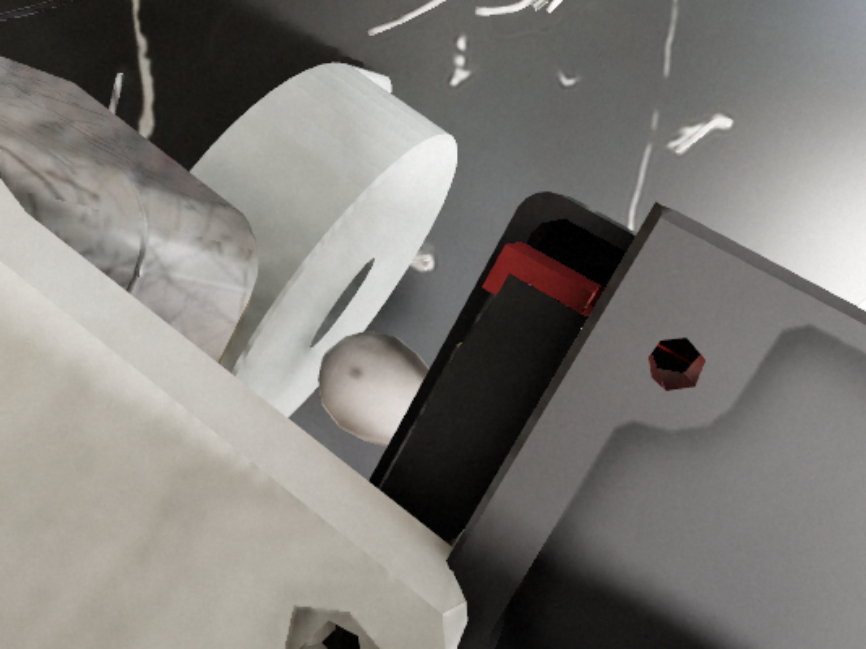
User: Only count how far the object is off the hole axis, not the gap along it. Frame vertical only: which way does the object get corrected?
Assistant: Toward the top
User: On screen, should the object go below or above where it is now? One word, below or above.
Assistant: above
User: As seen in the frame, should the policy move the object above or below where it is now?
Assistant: Above
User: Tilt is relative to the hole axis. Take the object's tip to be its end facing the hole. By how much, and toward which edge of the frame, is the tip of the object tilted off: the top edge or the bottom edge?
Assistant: 3° toward the bottom edge
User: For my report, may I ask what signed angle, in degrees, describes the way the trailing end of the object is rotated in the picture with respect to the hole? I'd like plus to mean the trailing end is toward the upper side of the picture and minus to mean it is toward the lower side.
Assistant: +3°
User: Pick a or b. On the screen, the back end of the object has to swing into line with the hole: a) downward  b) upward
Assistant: a
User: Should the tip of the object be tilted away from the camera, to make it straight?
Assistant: No
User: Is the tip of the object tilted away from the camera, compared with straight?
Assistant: Yes
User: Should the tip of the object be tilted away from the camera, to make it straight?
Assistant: No
